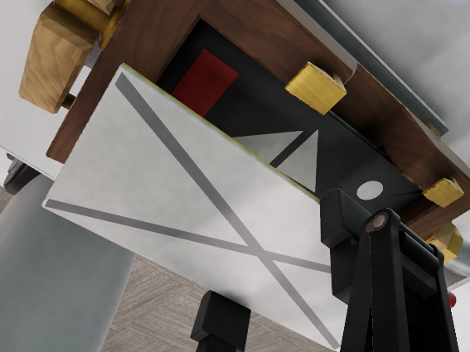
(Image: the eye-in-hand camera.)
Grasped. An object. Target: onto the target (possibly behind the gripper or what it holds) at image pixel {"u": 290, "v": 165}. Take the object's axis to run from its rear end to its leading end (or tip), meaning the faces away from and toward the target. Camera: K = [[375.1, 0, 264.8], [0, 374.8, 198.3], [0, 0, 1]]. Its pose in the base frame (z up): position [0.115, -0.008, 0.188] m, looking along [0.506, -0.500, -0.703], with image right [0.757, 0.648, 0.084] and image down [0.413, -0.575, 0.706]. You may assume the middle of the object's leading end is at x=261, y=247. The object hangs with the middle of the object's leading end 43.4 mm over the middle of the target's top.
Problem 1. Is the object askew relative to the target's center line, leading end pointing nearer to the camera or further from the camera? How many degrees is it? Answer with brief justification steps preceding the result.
If it were straight, the object would be seen about 53° from end-on
It's seen about 48° from end-on
Its rear end leans 53 - 48 = 5° nearer to the camera, so its leading end points further from the camera
Answer: 5° further

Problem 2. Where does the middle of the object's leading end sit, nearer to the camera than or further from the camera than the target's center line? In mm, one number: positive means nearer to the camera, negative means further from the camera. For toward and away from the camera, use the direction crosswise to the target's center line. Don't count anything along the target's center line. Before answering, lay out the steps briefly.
Leading end at x=261, y=247, target at x=290, y=165
Gap along the axis ≈ 43.4 mm
Pushed straight on, it lands at x=253, y=164
Its miss has a component of 7.1 px nearer to the camera
Scale that way ≈ 1.83 px/mm
Offset = 7.1 / 1.83 = 3.9 mm
Answer: +3.9

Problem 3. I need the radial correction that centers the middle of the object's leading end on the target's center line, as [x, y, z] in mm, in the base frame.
[13.2, 8.8, 0.0]

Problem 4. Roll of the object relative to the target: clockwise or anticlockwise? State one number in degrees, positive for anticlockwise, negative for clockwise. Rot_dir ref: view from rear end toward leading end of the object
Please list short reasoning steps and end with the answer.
Across its leading end, its midline runs from x=77, y=141 to x=384, y=319
Matched to the target, that would run from x=79, y=138 to x=382, y=321
So it's rolled about 1° anticlockwise
Answer: +1

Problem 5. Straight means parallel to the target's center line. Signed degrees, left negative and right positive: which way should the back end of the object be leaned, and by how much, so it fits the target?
+6°

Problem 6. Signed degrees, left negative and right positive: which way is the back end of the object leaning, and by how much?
-6°

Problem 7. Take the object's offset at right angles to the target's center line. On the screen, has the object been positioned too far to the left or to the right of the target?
It has been positioned too far to the left.

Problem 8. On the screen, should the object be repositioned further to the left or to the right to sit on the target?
It should be repositioned further to the right.

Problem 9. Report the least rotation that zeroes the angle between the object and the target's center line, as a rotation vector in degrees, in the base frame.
[-1, 9, 0]
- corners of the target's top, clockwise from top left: x=200, y=9, x=429, y=190, x=339, y=251, x=115, y=134
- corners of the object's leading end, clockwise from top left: x=123, y=61, x=447, y=287, x=333, y=346, x=43, y=201
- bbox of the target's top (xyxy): [115, 9, 429, 251]
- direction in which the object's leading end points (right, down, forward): [0.04, -0.64, 0.77]
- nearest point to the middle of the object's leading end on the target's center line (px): x=307, y=248
